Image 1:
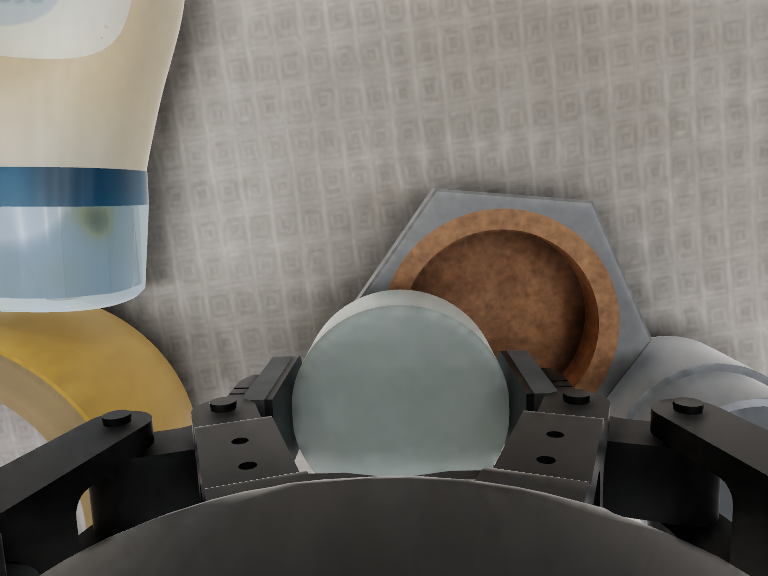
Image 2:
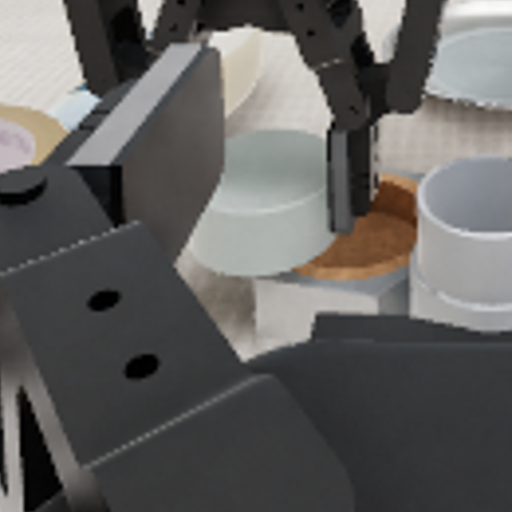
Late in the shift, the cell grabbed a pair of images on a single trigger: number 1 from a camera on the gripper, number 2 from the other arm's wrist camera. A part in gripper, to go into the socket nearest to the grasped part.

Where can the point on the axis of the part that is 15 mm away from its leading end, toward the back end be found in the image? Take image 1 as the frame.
(400, 403)

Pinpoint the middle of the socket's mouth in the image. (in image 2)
(353, 220)

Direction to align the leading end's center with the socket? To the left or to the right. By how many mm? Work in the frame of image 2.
30.1 mm right

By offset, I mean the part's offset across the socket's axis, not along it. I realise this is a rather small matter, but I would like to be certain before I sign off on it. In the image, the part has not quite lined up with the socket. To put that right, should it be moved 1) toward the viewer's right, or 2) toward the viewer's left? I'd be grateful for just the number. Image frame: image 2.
1

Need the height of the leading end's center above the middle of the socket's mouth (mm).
4.4

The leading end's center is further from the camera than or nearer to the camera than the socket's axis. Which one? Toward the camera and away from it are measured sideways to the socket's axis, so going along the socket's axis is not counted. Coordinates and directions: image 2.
Nearer

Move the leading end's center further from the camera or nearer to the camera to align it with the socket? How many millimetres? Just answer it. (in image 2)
5.1 mm further

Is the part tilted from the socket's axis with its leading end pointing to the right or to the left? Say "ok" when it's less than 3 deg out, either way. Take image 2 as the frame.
ok

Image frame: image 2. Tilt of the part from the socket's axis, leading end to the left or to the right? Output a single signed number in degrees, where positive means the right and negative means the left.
0

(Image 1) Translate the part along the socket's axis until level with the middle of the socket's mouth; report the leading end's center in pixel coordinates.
(400, 379)

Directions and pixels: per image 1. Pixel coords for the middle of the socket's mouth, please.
(499, 327)

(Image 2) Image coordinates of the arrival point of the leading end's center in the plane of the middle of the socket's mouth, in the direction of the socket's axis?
(266, 238)

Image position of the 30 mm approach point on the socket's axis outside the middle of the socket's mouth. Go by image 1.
(520, 356)

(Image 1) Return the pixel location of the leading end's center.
(400, 384)

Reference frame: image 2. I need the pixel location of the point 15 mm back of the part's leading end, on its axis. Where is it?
(264, 185)

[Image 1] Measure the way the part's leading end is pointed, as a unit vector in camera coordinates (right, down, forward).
[0.03, -0.17, 0.99]

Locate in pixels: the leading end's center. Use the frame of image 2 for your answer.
(266, 226)
